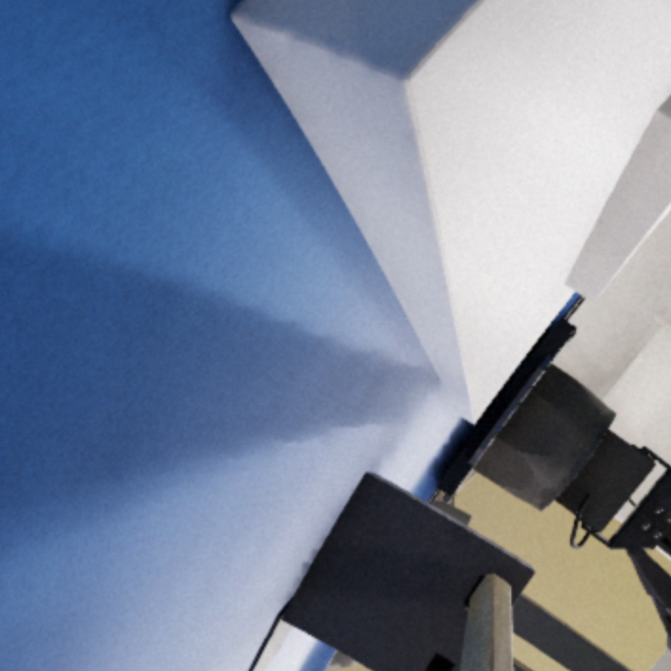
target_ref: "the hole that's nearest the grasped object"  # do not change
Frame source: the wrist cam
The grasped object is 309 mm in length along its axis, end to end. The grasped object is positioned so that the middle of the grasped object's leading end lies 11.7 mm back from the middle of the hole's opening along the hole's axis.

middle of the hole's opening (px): (485, 598)
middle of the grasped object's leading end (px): (490, 594)
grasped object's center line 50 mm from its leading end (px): (487, 637)
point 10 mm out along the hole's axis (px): (485, 601)
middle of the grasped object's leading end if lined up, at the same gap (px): (485, 602)
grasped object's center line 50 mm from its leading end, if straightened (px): (494, 615)
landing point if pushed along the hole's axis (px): (489, 590)

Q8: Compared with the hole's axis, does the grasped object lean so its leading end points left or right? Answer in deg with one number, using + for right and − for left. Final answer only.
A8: 3

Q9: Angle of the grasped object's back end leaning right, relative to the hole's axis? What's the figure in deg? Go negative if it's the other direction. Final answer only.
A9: -3

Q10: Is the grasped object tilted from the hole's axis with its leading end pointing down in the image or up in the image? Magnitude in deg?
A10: up, 9 deg

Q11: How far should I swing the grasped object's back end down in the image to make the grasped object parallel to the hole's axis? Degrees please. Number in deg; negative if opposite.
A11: -9

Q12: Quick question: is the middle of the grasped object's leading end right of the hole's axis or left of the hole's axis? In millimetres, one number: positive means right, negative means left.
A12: 2

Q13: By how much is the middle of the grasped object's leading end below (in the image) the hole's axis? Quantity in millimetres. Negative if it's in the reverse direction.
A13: -3
